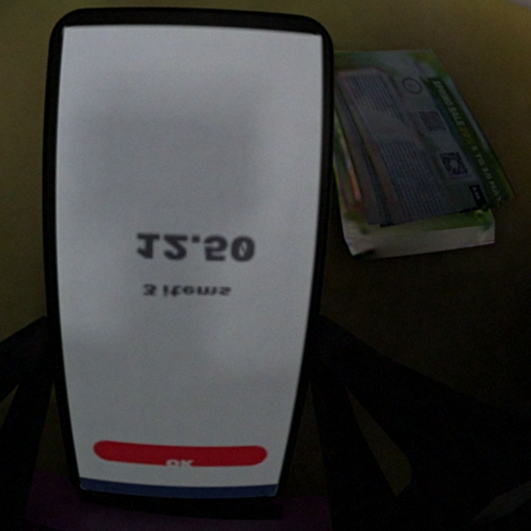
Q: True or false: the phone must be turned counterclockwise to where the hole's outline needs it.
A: False
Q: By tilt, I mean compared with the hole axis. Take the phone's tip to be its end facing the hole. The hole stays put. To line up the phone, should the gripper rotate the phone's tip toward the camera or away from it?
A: Rotate the tip 10° toward the camera.
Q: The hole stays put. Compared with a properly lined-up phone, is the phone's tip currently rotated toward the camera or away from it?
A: The tip is rotated 10° away from the camera.
